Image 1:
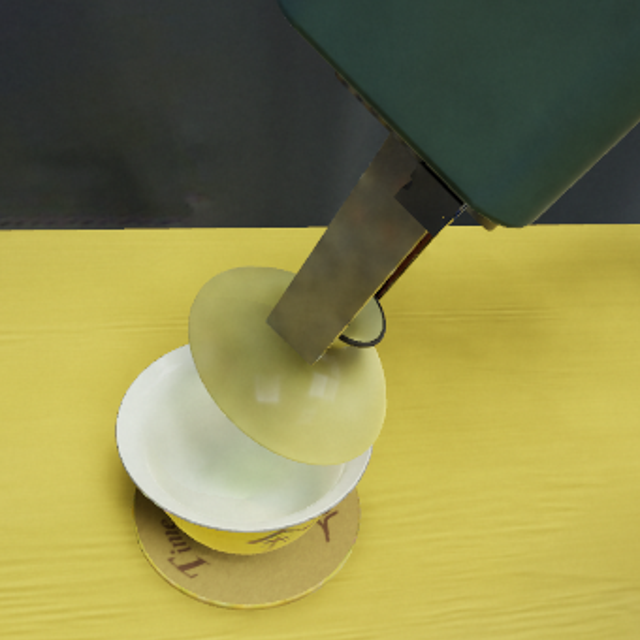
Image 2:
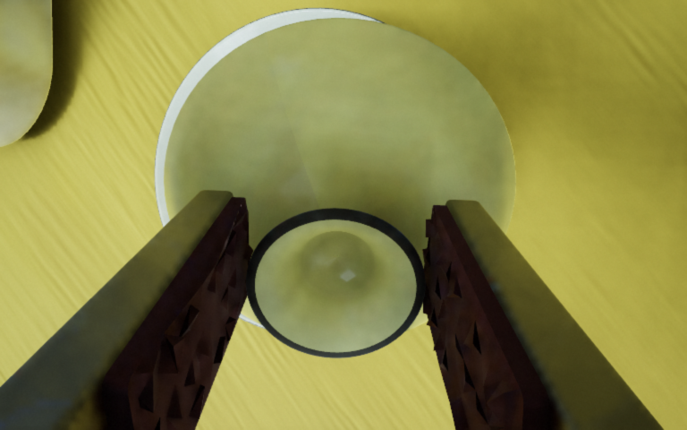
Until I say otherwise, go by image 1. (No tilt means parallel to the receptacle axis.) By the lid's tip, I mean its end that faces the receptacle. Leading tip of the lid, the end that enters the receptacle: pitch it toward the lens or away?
Toward the lens
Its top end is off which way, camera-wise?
Toward the camera.
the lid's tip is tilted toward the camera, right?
no
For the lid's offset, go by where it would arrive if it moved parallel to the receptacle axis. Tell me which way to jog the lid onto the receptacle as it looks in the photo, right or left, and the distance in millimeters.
Left, 14.4 millimeters
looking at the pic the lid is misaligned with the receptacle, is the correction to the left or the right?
to the left
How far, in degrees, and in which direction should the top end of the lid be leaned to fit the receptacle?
27° to the left
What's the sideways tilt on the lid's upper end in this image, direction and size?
Right, 27°
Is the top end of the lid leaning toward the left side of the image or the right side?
Right side
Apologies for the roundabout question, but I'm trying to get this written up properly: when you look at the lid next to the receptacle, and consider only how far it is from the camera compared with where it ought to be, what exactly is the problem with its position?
It's too far from the camera
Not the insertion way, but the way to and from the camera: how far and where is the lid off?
6.5 mm too far from the camera
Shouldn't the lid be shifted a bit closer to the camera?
Yes
